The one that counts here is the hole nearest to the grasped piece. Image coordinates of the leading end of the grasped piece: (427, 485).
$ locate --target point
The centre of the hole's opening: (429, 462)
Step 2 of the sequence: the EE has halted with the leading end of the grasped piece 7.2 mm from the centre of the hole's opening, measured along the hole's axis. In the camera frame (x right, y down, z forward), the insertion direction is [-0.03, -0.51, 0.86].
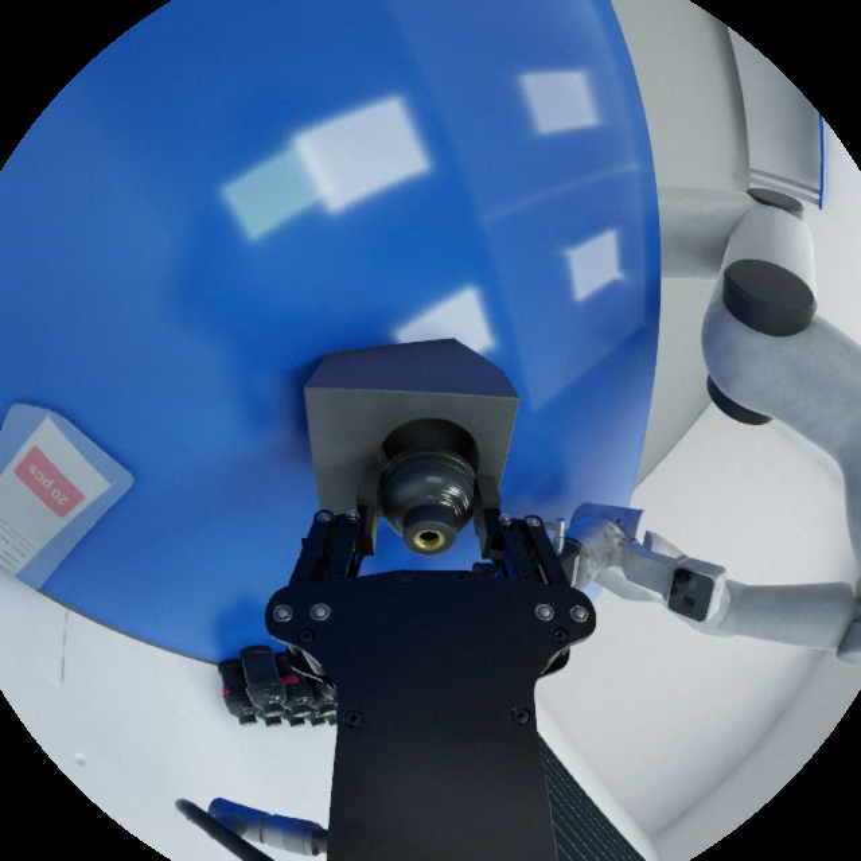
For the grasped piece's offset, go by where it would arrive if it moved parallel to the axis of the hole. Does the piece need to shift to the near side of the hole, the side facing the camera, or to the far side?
near

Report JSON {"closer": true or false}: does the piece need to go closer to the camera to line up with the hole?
{"closer": true}
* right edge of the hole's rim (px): (479, 460)
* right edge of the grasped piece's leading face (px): (475, 483)
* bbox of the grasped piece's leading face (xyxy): [379, 445, 475, 519]
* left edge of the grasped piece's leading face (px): (380, 487)
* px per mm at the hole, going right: 2.3
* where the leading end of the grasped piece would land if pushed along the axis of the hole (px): (427, 475)
